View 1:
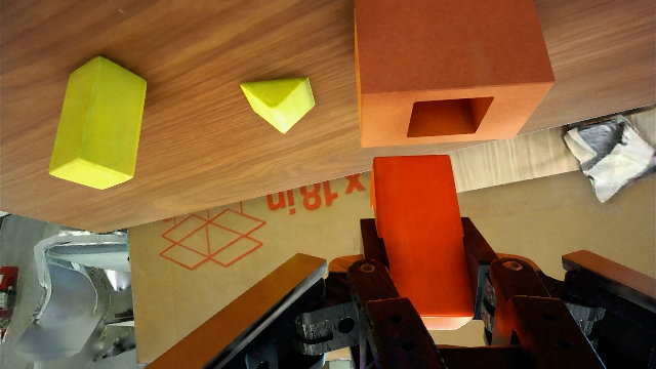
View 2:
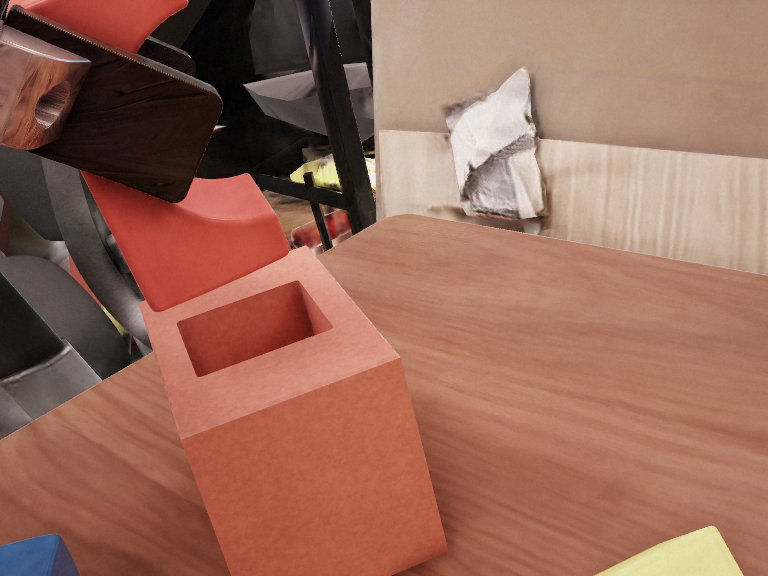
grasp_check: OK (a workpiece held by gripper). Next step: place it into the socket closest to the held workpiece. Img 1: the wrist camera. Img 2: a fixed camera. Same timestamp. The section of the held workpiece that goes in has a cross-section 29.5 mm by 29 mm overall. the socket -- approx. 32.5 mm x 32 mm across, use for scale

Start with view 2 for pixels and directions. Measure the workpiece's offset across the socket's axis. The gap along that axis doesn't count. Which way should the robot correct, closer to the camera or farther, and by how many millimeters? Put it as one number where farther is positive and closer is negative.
+21.0 mm

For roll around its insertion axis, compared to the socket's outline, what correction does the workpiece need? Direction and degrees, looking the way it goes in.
Counterclockwise 2°

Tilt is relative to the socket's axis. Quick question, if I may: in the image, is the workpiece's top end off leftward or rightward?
It is off 6° leftward.

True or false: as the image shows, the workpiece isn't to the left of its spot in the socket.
False

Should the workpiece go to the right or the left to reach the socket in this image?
The right
